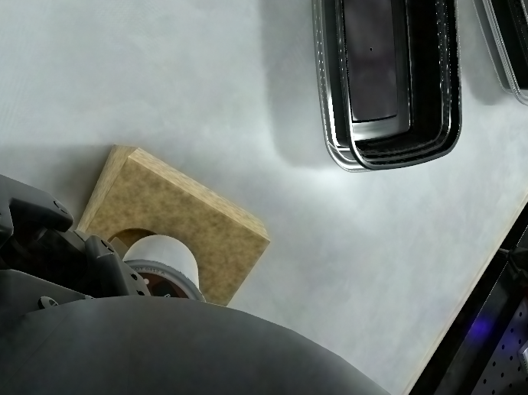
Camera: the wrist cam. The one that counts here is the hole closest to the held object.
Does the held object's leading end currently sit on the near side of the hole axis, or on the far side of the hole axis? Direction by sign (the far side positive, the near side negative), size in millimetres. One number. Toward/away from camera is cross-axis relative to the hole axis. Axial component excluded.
-12.5

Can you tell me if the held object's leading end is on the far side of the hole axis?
no

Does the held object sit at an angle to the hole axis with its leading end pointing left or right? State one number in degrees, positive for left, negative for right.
-1

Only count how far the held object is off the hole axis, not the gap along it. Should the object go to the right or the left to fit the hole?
It should go to the left.

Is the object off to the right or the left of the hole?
It's off to the right.
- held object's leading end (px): [160, 269]
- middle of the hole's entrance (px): [137, 267]
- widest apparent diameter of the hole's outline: 82 px
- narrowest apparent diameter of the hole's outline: 75 px
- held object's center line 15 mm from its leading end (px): [156, 284]
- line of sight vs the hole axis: 27 deg
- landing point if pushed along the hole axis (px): [164, 254]
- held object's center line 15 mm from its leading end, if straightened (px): [156, 284]
